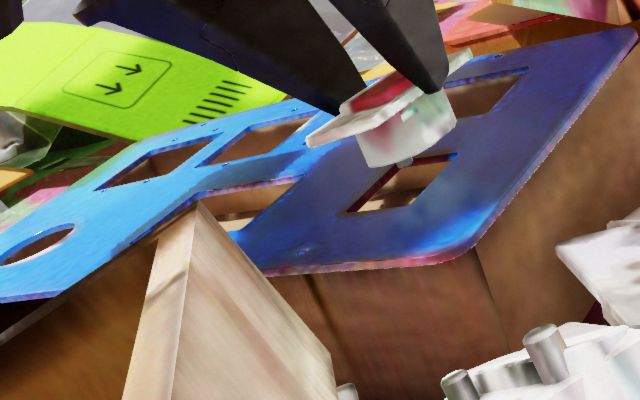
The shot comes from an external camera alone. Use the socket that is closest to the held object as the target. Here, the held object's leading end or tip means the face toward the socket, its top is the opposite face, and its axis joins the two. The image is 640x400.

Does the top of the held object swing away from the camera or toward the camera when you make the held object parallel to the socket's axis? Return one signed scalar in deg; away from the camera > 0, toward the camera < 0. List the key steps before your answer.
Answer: Leading end at (418, 155)
20 mm back along its center line: (388, 87)
If it were straight, that would be at (394, 86)
The difference has a component of 1.9 px away from the camera
At about 0.87 px/mm, that's 1.9 / 0.87 = 2.2 mm
Its top leans asin(2.2 / 20) = 6° that way, so its leading end points toward the camera
Answer: -6

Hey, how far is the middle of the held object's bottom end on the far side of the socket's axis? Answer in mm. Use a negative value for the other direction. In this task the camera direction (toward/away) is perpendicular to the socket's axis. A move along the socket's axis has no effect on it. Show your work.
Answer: Leading end at (418, 155), socket at (403, 182)
Gap along the axis ≈ 5.6 mm
Pushed straight in, it lands at (425, 174)
Its miss has a component of 0.6 px away from the camera
Scale that way ≈ 1.15 px/mm
Offset = 0.6 / 1.15 = 0.5 mm
Answer: 0.5

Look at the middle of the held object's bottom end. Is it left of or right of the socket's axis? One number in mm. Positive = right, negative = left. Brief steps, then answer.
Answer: Leading end at (418, 155), socket at (403, 182)
Gap along the axis ≈ 5.6 mm
Pushed straight in, it lands at (425, 174)
Its miss has a component of 22.7 px right
Scale that way ≈ 3.73 px/mm
Offset = 22.7 / 3.73 = 6.1 mm
Answer: 6.1

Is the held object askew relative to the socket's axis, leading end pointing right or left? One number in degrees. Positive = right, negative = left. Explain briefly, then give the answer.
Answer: Leading end at (418, 155)
20 mm back along its center line: (388, 87)
If it were straight, that would be at (394, 86)
The difference has a component of 5.3 px left
At about 3.82 px/mm, that's 5.3 / 3.82 = 1.4 mm
Its top leans asin(1.4 / 20) = 4° that way, so its leading end points right
Answer: 4
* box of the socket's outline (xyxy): [344, 152, 460, 213]
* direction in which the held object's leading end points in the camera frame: [0.41, 0.89, 0.19]
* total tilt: 7°
